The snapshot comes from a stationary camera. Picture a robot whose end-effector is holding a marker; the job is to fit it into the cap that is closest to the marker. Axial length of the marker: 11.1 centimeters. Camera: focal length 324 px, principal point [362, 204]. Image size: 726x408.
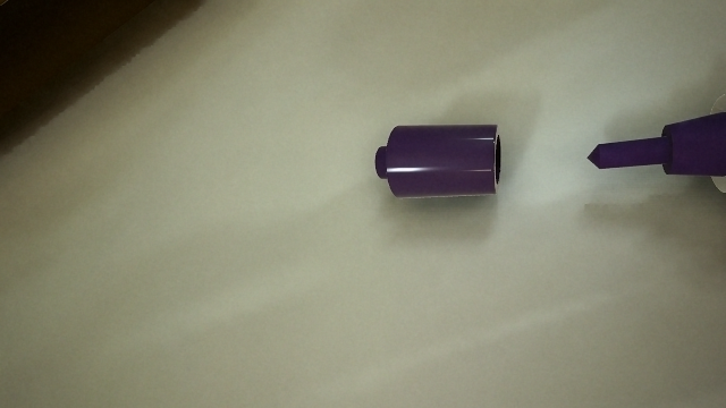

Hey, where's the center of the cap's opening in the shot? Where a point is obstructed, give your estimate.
[498, 159]

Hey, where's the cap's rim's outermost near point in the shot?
[495, 159]

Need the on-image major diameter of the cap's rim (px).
49 px

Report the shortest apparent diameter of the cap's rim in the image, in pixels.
5 px

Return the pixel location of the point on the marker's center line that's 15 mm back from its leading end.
[689, 147]

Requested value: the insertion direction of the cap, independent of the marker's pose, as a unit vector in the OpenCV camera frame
[-0.88, -0.03, 0.47]

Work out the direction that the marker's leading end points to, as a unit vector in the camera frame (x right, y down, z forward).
[-0.84, 0.04, 0.54]

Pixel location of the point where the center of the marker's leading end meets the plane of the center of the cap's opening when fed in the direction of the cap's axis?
[497, 160]

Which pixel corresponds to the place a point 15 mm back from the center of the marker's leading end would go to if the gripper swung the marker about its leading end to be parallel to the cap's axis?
[686, 155]

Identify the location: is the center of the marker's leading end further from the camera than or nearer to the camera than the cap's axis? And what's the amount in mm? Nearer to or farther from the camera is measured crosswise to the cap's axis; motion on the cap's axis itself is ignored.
Can't tell exactly from this view: somewhere between 3 mm nearer and 8 mm further. I'd look again from closer, or from another side.

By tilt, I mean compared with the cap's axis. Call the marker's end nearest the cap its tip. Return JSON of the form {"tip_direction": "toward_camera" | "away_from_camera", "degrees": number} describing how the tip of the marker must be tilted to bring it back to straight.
{"tip_direction": "toward_camera", "degrees": 4}

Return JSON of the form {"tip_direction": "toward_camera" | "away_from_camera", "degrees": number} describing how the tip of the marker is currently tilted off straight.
{"tip_direction": "away_from_camera", "degrees": 4}
